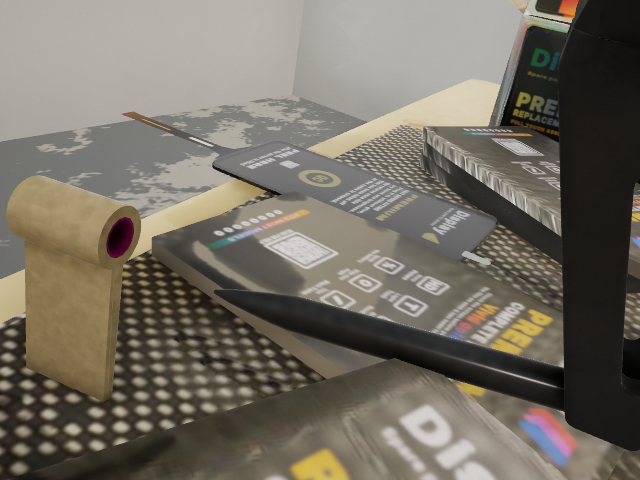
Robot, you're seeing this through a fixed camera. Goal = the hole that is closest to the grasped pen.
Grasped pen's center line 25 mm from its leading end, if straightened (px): (301, 323)
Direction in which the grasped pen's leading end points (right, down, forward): [-0.92, -0.21, 0.32]

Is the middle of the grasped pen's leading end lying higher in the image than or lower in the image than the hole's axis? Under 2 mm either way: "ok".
Lower
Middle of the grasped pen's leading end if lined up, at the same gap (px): (216, 271)
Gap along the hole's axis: 29.6 mm
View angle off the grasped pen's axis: 63°
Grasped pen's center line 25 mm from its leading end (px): (301, 316)
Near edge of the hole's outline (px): (110, 233)

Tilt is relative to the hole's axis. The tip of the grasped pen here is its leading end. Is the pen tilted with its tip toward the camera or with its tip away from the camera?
It's tilted 5° with its tip away from the camera.
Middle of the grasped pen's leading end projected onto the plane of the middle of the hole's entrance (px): (120, 257)
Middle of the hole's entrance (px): (120, 237)

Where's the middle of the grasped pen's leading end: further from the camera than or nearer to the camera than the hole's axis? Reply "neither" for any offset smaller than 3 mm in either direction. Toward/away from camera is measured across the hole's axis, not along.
Further

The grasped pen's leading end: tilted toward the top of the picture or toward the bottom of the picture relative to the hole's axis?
Down

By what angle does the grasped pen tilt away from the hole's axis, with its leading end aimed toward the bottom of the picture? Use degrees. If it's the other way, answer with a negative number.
+4
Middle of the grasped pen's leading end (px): (214, 291)
